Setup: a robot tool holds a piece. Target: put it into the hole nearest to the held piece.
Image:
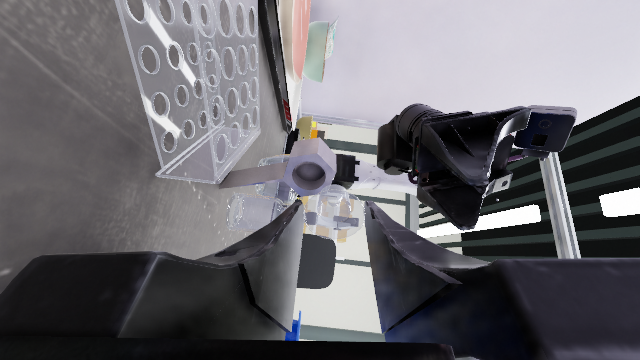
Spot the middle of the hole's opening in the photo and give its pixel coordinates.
(308, 176)
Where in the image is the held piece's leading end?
(333, 196)
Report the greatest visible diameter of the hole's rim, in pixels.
34 px
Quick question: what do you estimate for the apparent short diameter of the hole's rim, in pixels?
28 px
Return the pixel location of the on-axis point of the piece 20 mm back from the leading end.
(334, 215)
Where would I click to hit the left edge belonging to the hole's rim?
(292, 174)
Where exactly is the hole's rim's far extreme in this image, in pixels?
(308, 190)
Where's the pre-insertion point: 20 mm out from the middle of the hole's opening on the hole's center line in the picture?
(306, 190)
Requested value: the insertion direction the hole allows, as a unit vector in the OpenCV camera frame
[0.05, -0.54, 0.84]
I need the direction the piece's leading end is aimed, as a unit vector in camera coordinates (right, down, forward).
[0.04, -0.55, 0.83]
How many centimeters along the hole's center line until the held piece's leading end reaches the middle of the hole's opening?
3.22 cm
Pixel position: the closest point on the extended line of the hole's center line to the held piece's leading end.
(304, 200)
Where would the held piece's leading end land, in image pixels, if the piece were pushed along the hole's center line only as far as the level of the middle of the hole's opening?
(334, 172)
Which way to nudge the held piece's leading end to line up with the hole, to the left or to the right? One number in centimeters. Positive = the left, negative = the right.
2.01
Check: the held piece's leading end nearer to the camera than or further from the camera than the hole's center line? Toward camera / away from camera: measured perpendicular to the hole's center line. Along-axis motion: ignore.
Nearer
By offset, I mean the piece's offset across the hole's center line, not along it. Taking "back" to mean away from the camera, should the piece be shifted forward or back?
back
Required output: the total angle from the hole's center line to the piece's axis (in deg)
0.7 degrees
